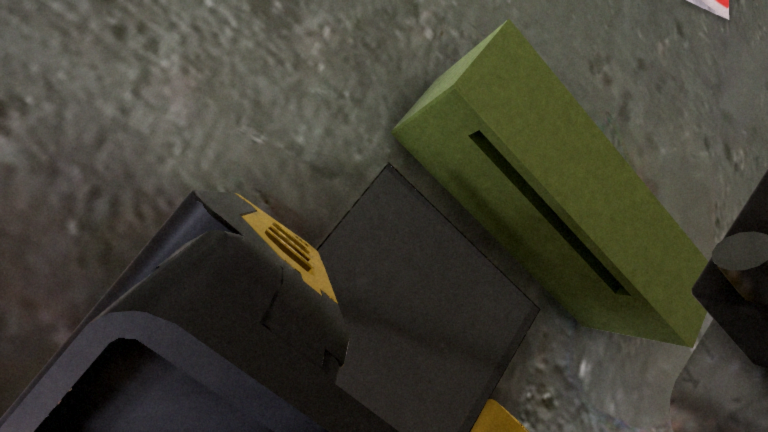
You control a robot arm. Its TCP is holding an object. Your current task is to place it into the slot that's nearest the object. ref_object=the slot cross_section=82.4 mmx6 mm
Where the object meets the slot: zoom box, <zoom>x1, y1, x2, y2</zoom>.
<zoom>260, 0, 670, 410</zoom>
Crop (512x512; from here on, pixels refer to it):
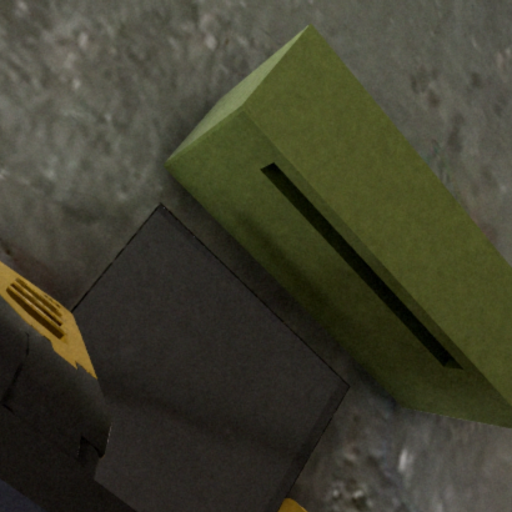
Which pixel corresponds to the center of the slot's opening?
(366, 274)
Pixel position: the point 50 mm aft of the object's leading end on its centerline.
(155, 449)
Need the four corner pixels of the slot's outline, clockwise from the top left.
(259, 169), (273, 162), (464, 369), (444, 367)
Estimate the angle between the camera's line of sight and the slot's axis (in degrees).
58°
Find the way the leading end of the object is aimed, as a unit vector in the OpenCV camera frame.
[0.59, -0.75, 0.30]
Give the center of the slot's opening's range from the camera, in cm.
14.3 cm
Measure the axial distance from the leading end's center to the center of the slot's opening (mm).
19.3 mm
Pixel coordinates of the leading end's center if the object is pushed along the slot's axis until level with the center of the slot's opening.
(290, 252)
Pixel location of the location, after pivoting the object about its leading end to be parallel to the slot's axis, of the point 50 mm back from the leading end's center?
(155, 449)
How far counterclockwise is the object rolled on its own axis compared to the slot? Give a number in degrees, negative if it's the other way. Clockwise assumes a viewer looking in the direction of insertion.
-1
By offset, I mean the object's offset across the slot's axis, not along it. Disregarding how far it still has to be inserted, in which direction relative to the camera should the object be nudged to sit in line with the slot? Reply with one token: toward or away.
toward
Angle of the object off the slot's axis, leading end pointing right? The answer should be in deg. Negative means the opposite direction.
0
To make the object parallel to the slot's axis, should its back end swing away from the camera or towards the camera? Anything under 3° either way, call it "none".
none
